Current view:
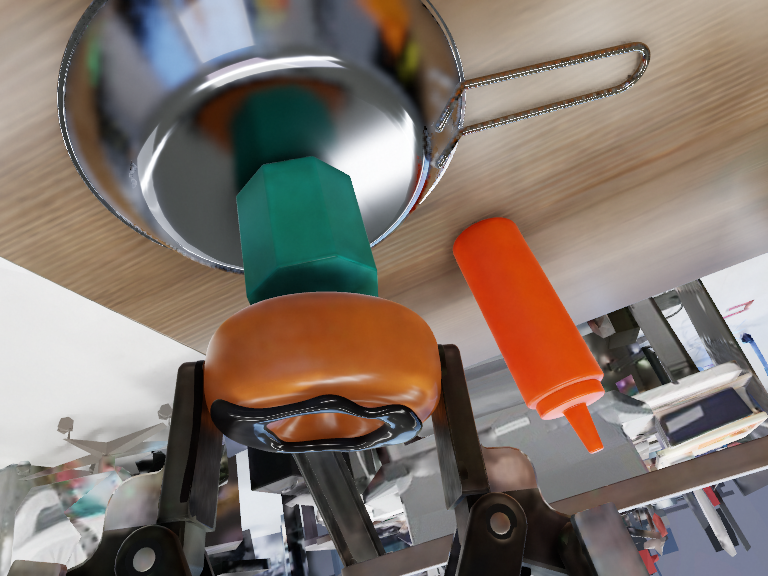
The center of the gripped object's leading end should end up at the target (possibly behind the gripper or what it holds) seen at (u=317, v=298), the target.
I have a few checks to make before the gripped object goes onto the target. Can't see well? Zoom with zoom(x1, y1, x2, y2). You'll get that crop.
zoom(160, 160, 490, 490)
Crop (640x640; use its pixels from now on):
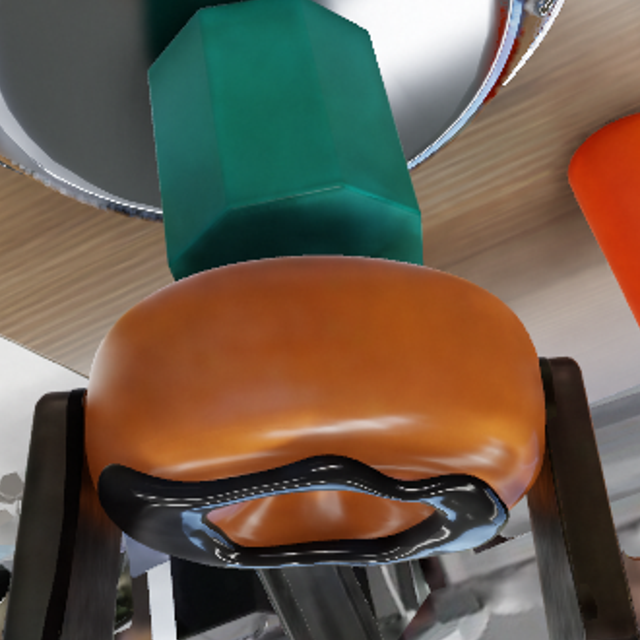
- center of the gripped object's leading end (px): x=317, y=342
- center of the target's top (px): x=304, y=269
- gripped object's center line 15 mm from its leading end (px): x=321, y=441
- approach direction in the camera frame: [-0.24, -0.82, 0.53]
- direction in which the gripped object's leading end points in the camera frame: [-0.10, -0.84, 0.53]
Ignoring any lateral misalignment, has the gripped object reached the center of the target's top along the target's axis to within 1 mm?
no
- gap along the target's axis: 13 mm
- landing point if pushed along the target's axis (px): x=303, y=270
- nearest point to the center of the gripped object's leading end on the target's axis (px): x=319, y=341
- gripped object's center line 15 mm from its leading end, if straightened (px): x=336, y=438
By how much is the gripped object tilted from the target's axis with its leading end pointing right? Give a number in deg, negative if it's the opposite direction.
8
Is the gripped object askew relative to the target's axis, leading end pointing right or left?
right
